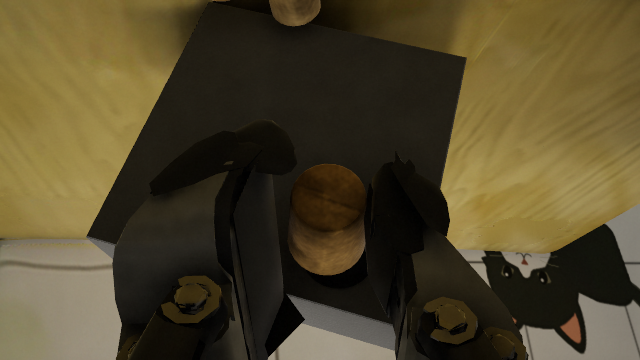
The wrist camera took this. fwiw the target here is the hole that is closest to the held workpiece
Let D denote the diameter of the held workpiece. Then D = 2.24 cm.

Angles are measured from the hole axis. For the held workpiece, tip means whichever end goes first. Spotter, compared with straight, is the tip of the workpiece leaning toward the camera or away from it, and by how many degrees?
Away from the camera, 2°
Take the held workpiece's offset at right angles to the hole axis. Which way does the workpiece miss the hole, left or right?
left
